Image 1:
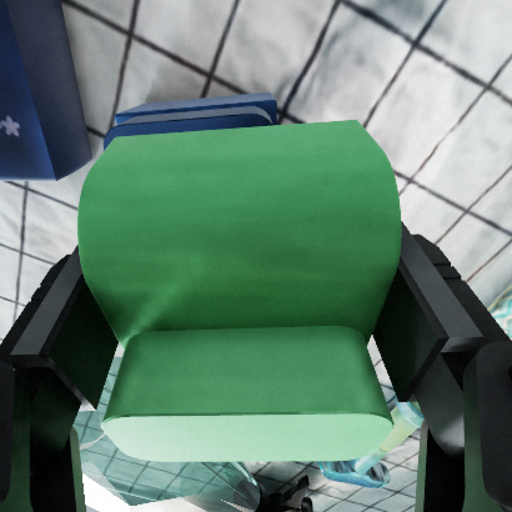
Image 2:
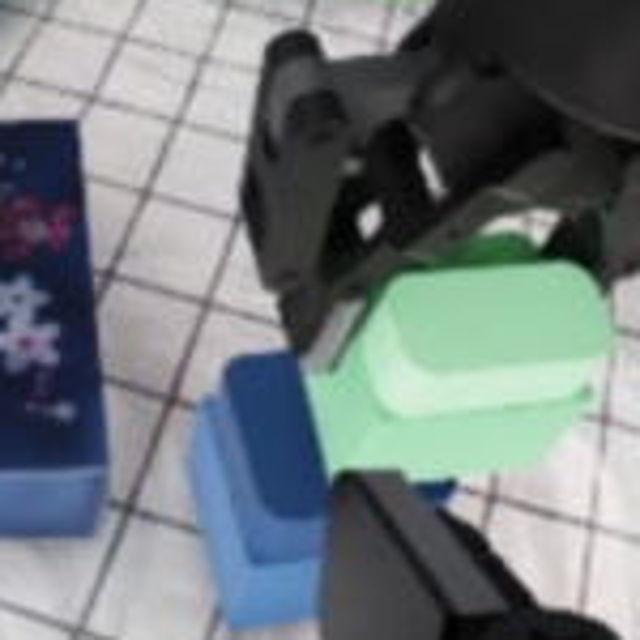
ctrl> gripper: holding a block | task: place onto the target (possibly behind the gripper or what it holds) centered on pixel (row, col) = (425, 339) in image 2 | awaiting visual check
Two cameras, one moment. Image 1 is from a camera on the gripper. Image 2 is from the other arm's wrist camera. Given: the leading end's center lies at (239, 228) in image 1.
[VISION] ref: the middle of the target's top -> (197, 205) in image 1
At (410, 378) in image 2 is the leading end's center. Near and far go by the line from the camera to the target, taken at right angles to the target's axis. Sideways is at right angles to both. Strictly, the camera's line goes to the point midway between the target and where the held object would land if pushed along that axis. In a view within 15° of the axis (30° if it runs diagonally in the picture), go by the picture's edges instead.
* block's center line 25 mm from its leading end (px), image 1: (240, 284)
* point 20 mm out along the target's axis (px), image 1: (188, 229)
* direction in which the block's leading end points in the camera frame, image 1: [0.02, -0.67, 0.74]
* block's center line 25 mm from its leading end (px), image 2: (440, 331)
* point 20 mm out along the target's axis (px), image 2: (355, 381)
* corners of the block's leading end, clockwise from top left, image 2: (281, 292), (475, 277), (538, 467), (331, 493)
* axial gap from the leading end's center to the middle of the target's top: 19 mm
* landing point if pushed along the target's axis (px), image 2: (392, 421)
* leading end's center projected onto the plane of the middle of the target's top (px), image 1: (241, 205)
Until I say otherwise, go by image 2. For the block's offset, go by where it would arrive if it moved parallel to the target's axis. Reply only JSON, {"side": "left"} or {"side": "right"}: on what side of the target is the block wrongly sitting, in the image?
{"side": "right"}
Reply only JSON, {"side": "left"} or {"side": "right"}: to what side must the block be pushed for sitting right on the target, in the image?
{"side": "left"}
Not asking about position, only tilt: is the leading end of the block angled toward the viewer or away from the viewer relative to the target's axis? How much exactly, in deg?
7° away
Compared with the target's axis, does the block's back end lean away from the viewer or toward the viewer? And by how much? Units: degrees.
7° toward
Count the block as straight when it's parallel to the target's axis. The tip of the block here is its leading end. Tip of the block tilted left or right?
Left
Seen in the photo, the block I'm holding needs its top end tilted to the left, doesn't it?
Yes
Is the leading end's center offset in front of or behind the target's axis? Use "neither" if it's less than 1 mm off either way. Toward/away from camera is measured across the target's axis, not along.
behind
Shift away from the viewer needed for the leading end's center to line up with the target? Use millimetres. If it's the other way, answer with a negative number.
-9
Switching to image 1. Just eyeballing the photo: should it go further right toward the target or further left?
It should go further left.
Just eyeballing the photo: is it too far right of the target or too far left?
It's too far right.
